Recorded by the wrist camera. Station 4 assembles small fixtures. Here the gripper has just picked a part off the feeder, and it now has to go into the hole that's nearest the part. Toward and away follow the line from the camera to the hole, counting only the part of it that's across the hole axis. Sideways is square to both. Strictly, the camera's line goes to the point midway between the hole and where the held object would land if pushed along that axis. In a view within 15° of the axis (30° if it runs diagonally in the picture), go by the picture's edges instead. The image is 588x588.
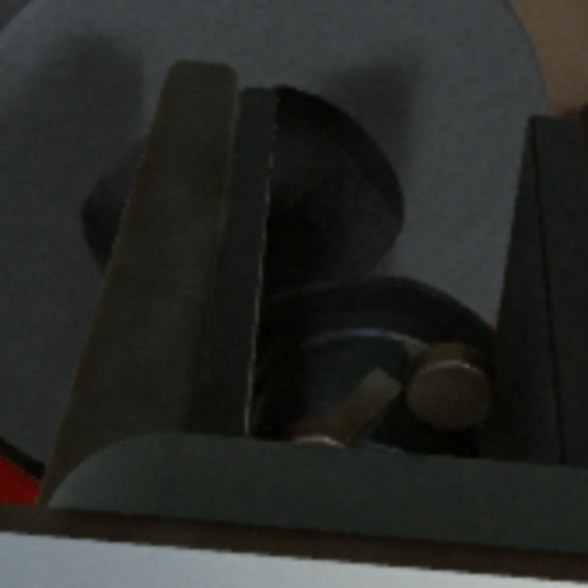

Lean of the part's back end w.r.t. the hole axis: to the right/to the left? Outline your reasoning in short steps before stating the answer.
Leading end at (370, 398)
10 mm back along its center line: (361, 494)
If it were straight, that would be at (428, 482)
The difference has a component of 61.5 px to the left
At about 15.44 px/mm, that's 61.5 / 15.44 = 4.0 mm
Its back end leans asin(4.0 / 10) = 24° that way, so its leading end points to the right
Answer: left
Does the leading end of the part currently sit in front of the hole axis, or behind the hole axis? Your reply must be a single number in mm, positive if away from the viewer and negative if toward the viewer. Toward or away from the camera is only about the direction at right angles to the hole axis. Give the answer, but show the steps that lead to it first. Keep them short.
Leading end at (370, 398), hole at (247, 218)
Gap along the axis ≈ 24.6 mm
Pushed straight in, it lands at (249, 220)
Its miss has a component of 3.4 px away from the viewer
Scale that way ≈ 10.72 px/mm
Offset = 3.4 / 10.72 = 0.3 mm
Answer: 0.3
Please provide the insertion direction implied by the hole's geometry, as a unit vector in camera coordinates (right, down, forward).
[-0.37, -0.53, 0.76]
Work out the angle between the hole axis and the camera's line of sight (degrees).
36 degrees
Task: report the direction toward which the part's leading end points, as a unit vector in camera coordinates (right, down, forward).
[0.06, -0.61, 0.79]
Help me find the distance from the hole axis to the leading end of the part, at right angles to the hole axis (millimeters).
0.3 mm
